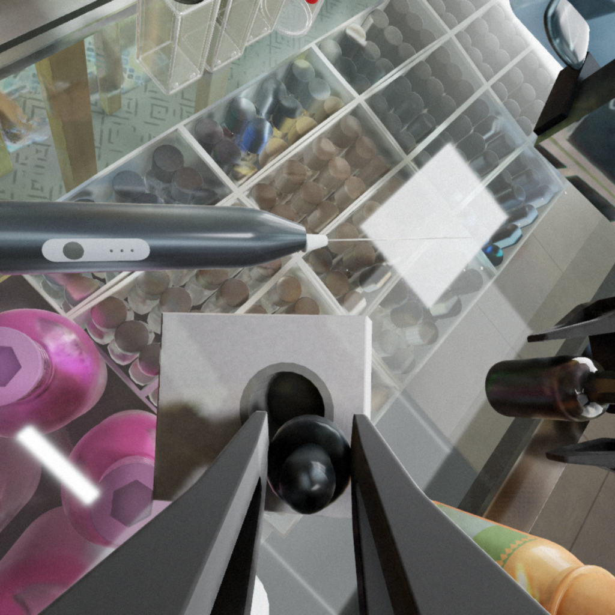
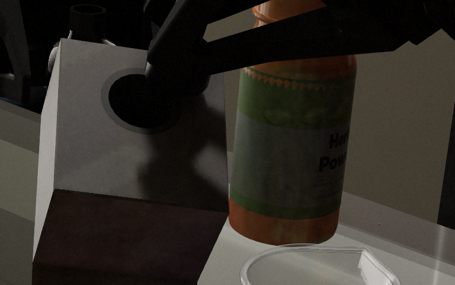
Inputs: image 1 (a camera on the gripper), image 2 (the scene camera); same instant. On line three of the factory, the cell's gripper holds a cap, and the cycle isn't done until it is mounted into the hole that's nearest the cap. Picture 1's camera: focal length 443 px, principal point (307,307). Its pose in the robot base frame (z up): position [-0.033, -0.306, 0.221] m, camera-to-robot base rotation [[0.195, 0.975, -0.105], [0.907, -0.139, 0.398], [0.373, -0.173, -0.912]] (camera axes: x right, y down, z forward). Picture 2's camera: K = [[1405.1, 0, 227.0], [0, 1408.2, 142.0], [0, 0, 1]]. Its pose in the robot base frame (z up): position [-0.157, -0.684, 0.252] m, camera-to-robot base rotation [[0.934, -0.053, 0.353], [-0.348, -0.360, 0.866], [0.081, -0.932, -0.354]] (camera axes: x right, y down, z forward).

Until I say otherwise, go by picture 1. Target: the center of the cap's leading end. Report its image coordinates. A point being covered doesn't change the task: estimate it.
(309,455)

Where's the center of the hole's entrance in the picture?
(285,410)

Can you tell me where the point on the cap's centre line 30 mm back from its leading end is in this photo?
(307,484)

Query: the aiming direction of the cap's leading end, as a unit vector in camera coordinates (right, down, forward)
[0.02, 0.13, 0.99]

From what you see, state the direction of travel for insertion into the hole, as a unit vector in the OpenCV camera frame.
[0.18, 0.07, 0.98]

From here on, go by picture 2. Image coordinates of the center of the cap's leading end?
(176,77)

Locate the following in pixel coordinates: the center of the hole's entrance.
(142,100)

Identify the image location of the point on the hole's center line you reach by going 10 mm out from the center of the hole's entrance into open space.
(148,81)

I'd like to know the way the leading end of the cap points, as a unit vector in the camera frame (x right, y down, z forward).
[-0.19, 0.71, 0.68]

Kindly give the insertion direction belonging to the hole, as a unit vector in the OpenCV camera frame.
[-0.26, 0.59, 0.77]

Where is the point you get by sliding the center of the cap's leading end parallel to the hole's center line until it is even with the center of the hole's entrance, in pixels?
(173,86)

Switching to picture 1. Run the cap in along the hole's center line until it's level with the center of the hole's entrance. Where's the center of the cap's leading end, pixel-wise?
(312,450)

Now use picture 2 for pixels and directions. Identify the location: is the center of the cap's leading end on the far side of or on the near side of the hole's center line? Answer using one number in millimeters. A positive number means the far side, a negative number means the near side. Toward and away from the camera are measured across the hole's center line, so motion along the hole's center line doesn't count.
10.7

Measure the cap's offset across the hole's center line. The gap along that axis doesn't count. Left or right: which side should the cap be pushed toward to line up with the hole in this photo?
left

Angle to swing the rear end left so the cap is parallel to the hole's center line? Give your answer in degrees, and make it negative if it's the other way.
-6

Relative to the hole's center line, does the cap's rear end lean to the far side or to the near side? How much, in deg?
Far side, 8°

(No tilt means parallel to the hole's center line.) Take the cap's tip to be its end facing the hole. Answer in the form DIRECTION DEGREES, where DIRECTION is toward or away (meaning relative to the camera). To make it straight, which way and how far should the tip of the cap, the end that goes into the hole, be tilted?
away 8

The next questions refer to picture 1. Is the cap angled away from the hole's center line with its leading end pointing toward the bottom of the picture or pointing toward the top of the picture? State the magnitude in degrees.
Down, 3°
